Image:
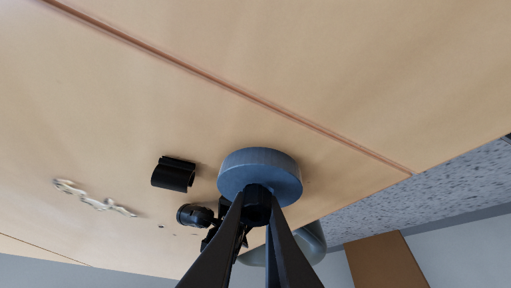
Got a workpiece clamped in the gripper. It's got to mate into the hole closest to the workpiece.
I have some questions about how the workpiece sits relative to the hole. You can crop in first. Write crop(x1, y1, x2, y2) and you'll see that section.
crop(210, 150, 310, 250)
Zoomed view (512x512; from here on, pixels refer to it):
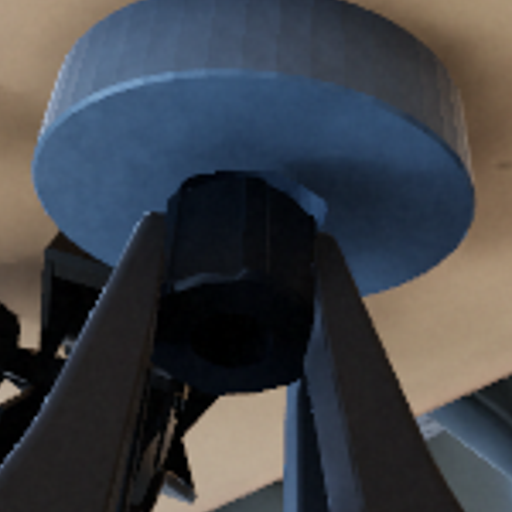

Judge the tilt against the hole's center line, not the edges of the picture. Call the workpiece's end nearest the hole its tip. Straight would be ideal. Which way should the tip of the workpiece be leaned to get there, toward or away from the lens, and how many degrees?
Toward the lens, 16°

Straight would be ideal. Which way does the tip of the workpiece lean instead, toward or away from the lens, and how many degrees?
Away from the lens, 16°

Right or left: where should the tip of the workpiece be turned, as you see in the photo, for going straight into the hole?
right

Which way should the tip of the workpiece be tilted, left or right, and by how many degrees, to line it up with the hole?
Right, 2 degrees

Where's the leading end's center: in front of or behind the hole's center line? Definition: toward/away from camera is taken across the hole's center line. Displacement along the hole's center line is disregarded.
in front

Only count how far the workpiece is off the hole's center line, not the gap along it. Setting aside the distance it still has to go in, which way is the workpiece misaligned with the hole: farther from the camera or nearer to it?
Nearer

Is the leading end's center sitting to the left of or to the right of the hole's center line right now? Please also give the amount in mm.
left, 1 mm

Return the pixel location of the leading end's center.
(236, 232)

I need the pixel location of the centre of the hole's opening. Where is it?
(248, 211)

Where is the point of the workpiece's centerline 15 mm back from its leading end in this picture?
(231, 334)

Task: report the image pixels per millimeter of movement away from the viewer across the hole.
3.5

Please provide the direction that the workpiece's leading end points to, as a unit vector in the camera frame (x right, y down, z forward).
[0.04, -0.48, 0.88]

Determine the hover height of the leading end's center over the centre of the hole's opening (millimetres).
8 mm

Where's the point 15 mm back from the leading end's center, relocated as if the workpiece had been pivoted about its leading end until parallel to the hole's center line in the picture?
(225, 352)

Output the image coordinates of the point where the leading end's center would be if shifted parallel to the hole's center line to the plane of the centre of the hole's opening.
(241, 181)

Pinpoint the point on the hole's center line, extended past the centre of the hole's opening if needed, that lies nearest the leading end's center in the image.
(244, 262)
